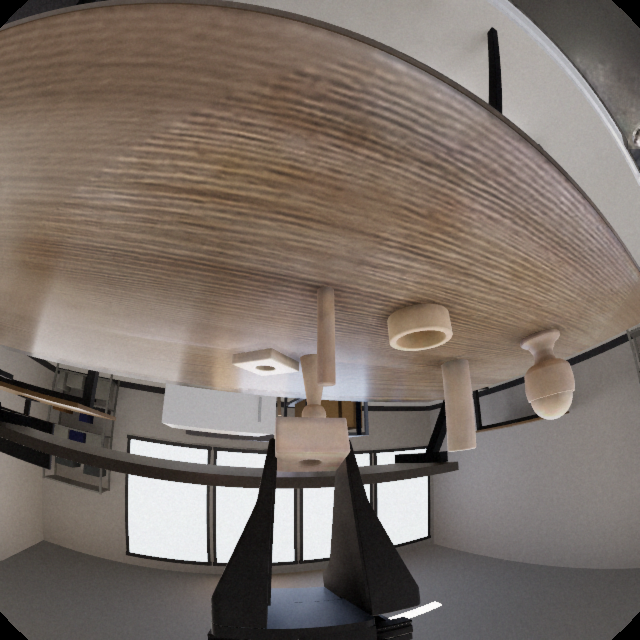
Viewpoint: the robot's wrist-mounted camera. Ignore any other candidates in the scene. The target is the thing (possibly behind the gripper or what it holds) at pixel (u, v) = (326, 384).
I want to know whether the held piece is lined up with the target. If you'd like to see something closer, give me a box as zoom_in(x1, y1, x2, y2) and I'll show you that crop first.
zoom_in(250, 370, 370, 490)
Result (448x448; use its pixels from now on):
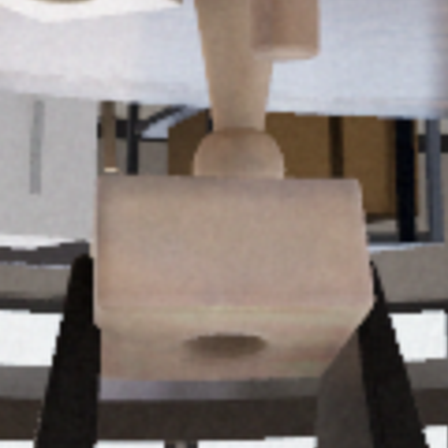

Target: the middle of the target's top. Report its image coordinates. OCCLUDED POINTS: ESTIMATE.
(284, 55)

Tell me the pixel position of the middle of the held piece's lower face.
(216, 226)

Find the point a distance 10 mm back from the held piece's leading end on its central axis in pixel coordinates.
(220, 302)

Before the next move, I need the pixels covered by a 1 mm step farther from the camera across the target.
1.7

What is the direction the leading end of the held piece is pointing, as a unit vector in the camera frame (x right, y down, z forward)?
[-0.07, -0.71, 0.70]

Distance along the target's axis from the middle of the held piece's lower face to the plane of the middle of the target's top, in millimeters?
21.0 mm

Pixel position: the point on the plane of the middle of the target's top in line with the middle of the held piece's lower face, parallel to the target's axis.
(217, 60)

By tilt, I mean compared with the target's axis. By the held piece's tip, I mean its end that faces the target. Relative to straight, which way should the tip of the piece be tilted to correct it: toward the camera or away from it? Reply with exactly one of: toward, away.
toward

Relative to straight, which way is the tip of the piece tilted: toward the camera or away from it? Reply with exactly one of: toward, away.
away

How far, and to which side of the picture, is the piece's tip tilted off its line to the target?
4° to the left

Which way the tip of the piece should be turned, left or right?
It should be turned to the right.

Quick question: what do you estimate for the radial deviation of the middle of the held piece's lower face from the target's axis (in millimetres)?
8.8
